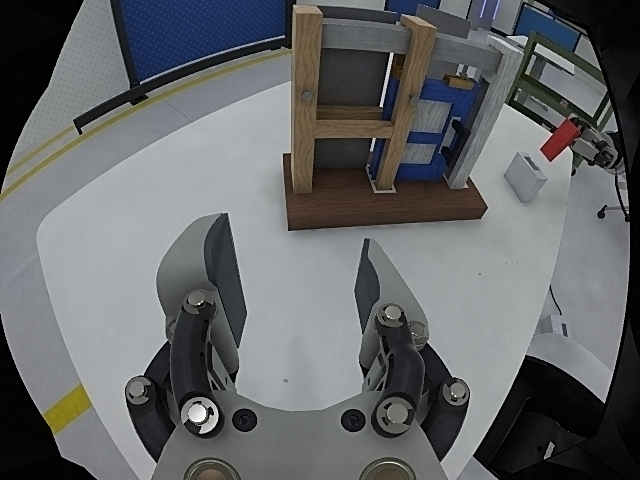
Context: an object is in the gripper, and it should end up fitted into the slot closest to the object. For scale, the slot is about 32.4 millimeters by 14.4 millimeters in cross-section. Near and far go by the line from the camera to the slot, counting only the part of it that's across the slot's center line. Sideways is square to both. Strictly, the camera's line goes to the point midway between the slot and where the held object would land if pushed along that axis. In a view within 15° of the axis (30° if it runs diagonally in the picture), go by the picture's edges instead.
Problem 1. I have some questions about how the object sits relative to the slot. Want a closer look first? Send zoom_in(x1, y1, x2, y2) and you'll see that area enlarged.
zoom_in(500, 110, 610, 220)
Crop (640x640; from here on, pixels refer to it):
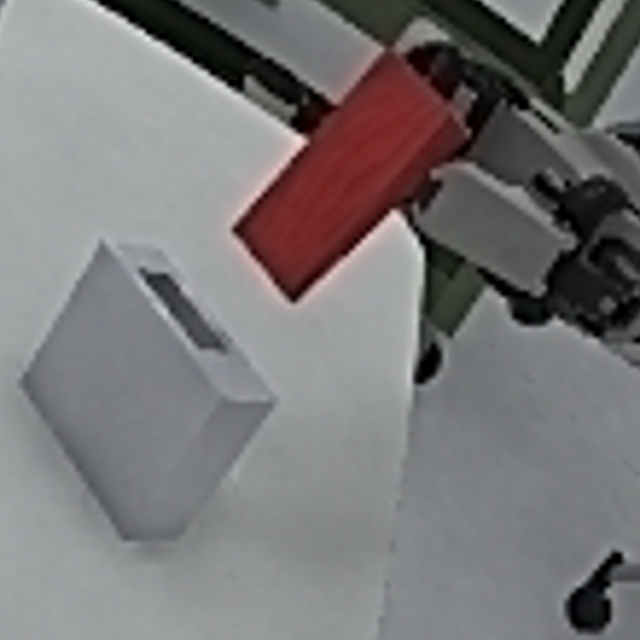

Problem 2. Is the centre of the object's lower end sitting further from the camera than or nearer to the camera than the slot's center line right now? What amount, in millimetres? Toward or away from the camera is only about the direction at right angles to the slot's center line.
Can't tell exactly from this view: probably between 20.0 mm nearer and 3.0 mm nearer. I'd look again from closer, or from another side.

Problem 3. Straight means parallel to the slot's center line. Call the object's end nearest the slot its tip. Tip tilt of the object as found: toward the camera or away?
As found, the tip is tilted 17° toward the camera.

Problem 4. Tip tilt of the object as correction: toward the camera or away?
As correction, the tip should be tilted 17° away from the camera.

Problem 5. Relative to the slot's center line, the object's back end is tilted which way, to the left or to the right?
Right

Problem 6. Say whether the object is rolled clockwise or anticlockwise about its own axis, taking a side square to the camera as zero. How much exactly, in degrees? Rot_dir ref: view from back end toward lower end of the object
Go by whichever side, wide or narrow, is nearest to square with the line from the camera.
Clockwise, 32 degrees
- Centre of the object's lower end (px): [261, 266]
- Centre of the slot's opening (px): [183, 310]
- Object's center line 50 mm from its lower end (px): [385, 136]
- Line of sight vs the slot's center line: 66 degrees
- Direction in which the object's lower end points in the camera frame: [-0.41, 0.57, 0.71]
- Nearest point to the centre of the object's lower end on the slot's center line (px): [232, 229]
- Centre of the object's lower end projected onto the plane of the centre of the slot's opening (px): [209, 348]
